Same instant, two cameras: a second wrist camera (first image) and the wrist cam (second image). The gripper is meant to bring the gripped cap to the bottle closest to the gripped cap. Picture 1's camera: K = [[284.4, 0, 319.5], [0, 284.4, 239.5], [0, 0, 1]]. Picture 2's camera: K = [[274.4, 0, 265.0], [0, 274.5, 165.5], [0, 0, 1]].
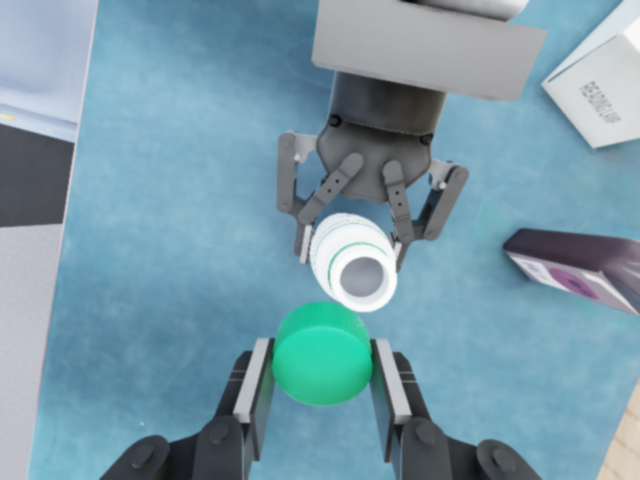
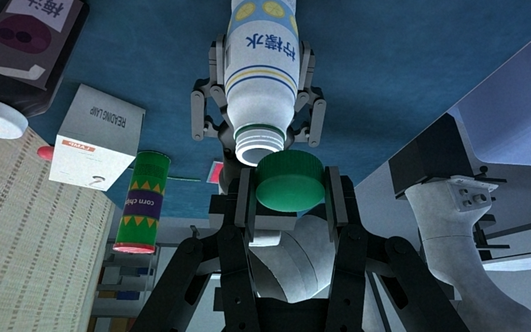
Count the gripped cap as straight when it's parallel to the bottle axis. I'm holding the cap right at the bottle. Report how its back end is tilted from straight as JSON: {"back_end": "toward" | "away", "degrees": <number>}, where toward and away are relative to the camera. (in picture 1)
{"back_end": "away", "degrees": 13}
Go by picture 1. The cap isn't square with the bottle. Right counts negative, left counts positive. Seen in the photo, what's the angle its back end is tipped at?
3°
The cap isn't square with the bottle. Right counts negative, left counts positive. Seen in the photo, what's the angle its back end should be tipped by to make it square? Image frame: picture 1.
-3°
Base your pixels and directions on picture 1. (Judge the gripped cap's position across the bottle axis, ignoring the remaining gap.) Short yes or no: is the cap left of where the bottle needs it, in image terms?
Yes
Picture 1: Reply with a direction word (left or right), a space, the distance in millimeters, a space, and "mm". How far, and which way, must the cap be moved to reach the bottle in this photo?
right 26.1 mm
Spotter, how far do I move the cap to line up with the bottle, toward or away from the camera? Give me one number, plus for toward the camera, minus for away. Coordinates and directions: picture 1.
+16.7 mm
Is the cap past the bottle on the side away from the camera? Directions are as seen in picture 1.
Yes
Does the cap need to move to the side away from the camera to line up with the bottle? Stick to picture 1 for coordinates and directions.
No
